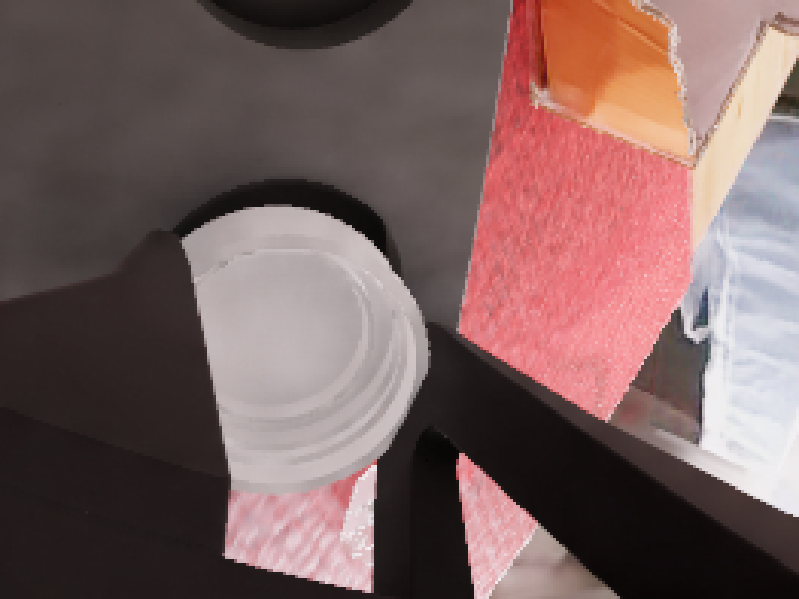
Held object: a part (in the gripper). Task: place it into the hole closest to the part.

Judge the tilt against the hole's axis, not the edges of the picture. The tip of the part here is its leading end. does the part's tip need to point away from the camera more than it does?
no
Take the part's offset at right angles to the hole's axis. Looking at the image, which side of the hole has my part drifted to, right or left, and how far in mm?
Left, 2 mm
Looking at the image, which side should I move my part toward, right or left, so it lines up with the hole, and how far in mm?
Right, 2 mm
